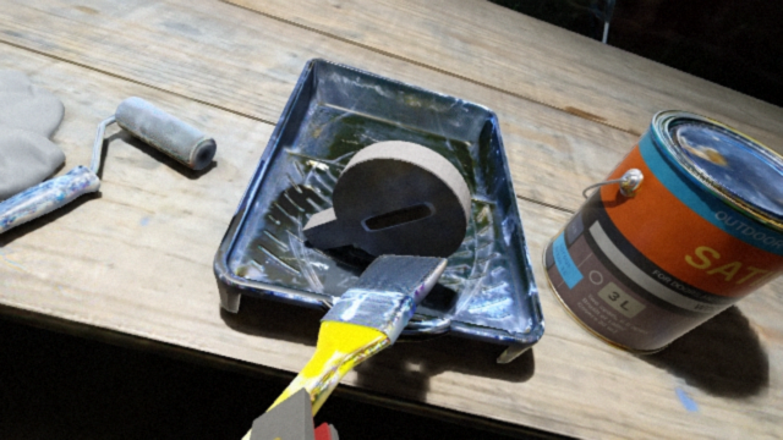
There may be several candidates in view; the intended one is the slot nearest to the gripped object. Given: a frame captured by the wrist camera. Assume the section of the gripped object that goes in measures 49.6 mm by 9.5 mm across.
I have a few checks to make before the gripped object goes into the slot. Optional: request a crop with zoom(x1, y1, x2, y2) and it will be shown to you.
zoom(250, 110, 580, 440)
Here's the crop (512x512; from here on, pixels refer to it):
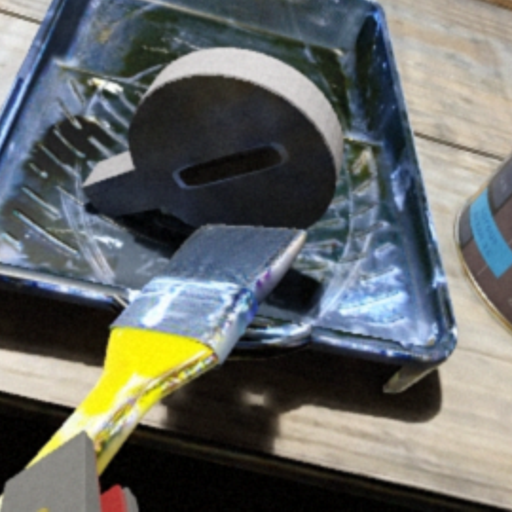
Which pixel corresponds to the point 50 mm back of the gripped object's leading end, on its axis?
(189, 311)
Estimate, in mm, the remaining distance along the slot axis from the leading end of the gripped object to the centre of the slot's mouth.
27.1 mm
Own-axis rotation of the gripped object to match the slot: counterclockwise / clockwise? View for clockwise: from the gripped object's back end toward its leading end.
counterclockwise
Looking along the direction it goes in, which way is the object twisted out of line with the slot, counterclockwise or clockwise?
It's twisted 9.3° clockwise out of line.
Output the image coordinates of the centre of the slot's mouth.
(227, 167)
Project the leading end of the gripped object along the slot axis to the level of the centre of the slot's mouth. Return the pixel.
(269, 186)
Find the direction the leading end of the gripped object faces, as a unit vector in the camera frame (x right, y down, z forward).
[0.49, -0.50, 0.72]
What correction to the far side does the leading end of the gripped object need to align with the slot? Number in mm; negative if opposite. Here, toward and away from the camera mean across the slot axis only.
-1.7
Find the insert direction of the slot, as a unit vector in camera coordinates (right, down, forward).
[0.29, -0.64, 0.72]
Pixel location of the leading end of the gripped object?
(253, 230)
